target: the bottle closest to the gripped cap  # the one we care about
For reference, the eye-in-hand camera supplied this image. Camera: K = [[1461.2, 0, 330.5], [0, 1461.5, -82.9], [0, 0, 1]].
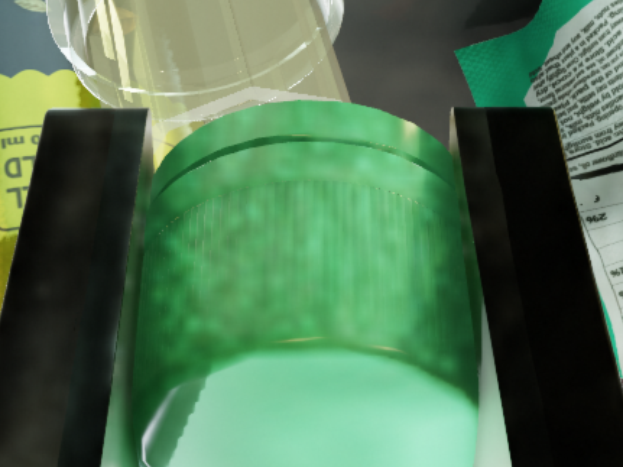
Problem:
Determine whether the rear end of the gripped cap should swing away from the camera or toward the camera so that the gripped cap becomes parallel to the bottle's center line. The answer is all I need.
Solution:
Away
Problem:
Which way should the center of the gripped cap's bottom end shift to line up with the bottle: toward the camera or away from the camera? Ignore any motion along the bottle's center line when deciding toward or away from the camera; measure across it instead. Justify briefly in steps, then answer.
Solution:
Leading end at [308, 208], bottle at [243, 170]
Gap along the axis ≈ 5.9 mm
Pushed straight on, it lands at [291, 146]
Its miss has a component of 9.8 px toward the camera
Scale that way ≈ 7.48 px/mm
Offset = 9.8 / 7.48 = 1.3 mm
Answer: Away
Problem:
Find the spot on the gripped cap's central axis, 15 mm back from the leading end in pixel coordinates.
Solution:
[309, 384]
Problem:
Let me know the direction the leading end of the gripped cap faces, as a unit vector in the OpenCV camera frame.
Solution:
[-0.02, -0.65, 0.76]
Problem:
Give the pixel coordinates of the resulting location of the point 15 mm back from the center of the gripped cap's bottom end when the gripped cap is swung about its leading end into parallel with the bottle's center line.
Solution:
[359, 386]
